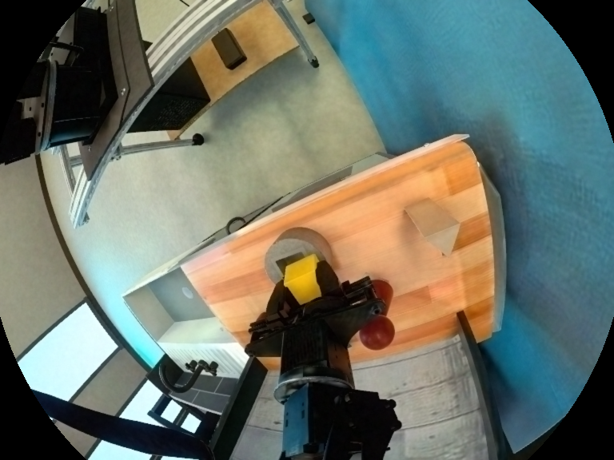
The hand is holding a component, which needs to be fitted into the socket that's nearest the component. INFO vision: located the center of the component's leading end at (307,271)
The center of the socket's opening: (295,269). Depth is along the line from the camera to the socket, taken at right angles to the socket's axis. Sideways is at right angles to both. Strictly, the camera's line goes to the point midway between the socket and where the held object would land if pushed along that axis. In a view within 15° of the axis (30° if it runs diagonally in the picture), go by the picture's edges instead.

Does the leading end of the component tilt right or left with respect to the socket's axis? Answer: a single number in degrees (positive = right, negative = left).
-12

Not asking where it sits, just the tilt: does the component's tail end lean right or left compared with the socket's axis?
Right

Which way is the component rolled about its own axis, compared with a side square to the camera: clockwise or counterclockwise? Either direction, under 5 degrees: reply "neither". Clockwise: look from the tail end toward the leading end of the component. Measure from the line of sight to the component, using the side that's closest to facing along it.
Counterclockwise

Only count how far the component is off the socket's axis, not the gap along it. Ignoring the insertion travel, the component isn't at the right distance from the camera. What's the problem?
It's too close to the camera.

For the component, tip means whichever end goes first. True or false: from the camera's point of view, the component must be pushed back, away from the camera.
True

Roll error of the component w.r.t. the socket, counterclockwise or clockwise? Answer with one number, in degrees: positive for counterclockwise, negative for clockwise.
0

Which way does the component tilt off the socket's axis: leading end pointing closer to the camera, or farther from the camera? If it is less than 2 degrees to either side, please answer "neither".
Farther

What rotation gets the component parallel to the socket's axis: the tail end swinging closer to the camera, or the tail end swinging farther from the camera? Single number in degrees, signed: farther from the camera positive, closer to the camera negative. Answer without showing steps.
6

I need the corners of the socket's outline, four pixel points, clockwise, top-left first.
(274,261), (301,251), (316,277), (289,285)

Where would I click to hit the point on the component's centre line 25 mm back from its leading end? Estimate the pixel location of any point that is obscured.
(307,287)

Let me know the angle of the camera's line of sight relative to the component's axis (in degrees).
32 degrees

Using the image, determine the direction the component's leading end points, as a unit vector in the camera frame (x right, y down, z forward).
[-0.01, -0.36, 0.93]

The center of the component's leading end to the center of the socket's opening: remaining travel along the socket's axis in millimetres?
5.0 mm

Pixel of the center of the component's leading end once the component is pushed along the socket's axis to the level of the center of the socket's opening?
(308,268)
